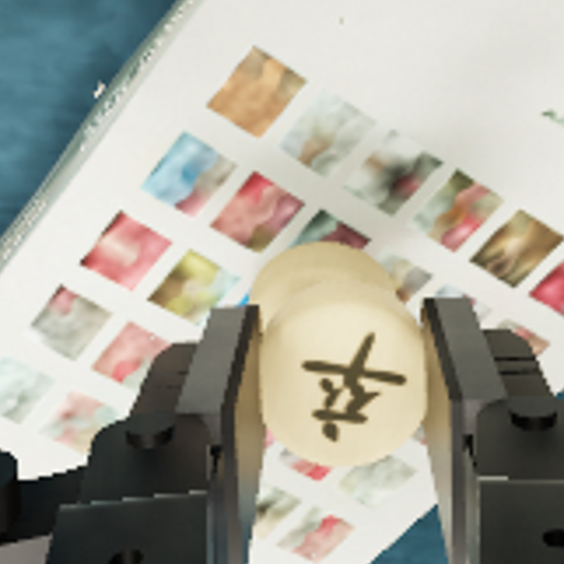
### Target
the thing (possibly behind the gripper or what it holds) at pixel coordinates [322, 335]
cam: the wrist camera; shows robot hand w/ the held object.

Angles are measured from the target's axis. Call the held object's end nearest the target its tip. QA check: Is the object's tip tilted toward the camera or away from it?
The tip is tilted 20° away from the camera.

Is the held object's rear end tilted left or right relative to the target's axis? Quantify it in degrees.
0°

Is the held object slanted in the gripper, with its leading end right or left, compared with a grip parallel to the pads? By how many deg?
0°

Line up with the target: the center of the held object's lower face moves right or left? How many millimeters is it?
3 mm left

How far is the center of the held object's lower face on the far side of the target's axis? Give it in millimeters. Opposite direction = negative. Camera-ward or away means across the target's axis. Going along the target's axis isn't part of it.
-8

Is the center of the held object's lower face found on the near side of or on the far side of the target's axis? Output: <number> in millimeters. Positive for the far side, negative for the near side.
-8

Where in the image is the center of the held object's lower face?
(342, 359)

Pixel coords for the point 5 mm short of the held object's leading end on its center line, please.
(343, 372)

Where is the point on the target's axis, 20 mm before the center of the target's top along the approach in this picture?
(319, 423)

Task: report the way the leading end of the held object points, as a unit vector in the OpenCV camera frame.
[-0.04, -0.13, 0.99]

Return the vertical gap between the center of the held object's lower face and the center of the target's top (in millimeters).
15

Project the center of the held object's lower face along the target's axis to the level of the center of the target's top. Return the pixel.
(343, 295)

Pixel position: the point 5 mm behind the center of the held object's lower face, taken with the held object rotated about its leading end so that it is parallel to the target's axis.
(342, 382)

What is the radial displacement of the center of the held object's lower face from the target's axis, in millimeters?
9
